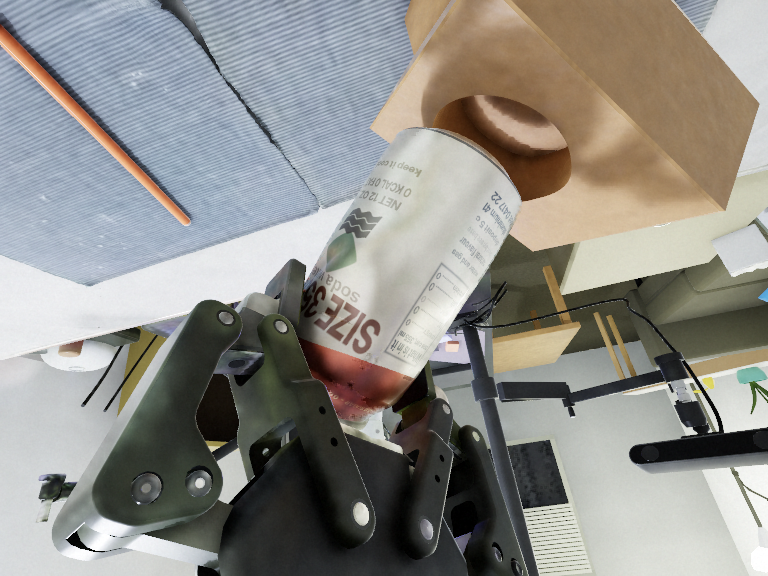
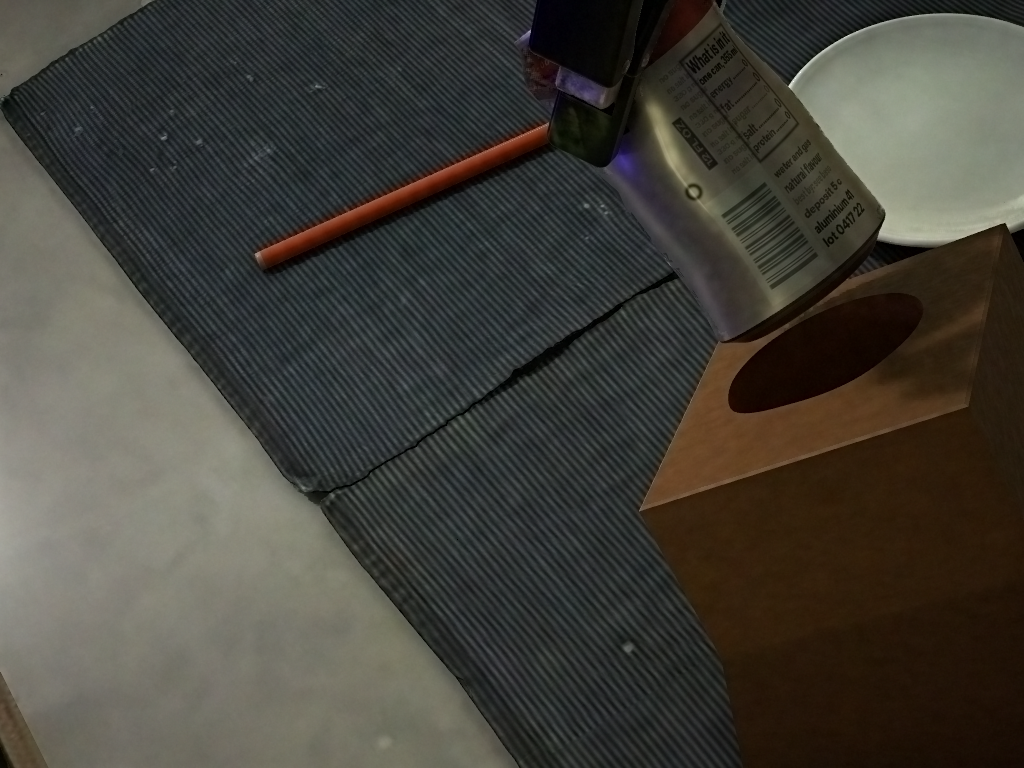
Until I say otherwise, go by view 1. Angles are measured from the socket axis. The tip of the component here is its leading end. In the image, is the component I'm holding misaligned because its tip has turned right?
Yes
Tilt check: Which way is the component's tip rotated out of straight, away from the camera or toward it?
The tip is rotated 11° toward the camera.
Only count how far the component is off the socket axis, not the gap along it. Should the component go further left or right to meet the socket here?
right
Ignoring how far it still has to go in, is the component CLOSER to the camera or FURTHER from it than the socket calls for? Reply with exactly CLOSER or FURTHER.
CLOSER
